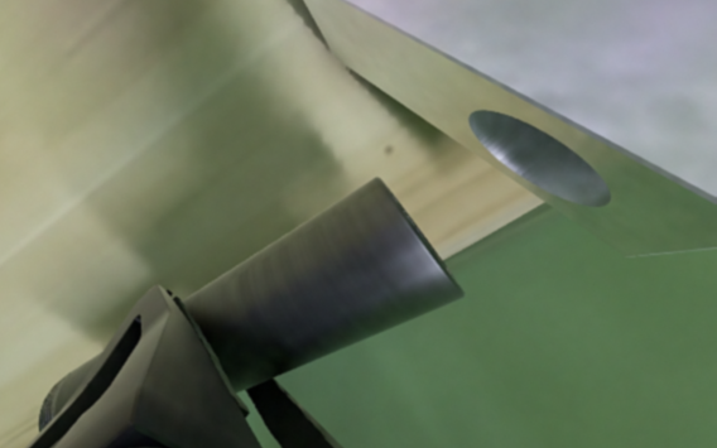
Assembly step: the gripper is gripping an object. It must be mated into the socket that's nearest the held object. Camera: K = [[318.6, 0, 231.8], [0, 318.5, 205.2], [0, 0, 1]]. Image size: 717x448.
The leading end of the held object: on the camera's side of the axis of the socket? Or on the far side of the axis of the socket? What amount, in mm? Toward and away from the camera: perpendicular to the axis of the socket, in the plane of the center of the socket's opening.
13.6 mm to the camera's side
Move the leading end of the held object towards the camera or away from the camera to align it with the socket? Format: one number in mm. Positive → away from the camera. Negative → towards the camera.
+13.6
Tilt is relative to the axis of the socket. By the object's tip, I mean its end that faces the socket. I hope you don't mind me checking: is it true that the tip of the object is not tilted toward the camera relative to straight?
No
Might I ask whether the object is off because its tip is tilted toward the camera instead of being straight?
Yes
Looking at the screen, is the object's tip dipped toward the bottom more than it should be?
Yes
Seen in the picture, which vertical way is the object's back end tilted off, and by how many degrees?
Up, 11°
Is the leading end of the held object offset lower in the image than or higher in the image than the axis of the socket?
Higher
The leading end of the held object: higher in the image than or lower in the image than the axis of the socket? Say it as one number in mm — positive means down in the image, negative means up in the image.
-2.3
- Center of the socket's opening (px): [529, 157]
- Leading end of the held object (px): [420, 231]
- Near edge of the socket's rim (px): [555, 138]
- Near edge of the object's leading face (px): [417, 230]
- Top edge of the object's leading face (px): [379, 176]
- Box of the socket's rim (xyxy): [468, 110, 610, 206]
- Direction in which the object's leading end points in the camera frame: [0.73, -0.55, -0.41]
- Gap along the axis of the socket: 29.3 mm
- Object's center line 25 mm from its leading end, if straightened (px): [339, 296]
